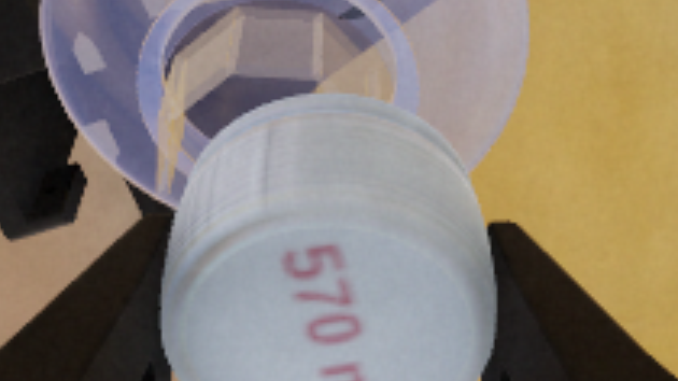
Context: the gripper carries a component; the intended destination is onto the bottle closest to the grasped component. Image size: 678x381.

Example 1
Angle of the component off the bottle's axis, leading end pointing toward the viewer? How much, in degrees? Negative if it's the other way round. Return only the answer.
4
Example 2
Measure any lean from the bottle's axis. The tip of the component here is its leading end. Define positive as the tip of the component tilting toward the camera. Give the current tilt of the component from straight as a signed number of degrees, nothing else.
4
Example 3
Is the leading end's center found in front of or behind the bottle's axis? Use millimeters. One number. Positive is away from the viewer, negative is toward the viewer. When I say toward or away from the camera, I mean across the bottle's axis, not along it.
0.5
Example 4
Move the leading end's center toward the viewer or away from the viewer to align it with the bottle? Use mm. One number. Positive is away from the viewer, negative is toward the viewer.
-0.5
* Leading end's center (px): (329,211)
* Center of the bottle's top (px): (268,164)
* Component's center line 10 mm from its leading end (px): (328,275)
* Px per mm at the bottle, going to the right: 8.6
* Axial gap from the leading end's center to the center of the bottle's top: 7.9 mm
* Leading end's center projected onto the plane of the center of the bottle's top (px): (330,171)
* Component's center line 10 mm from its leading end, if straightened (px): (328,270)
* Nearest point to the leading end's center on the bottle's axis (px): (264,204)
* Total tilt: 4°
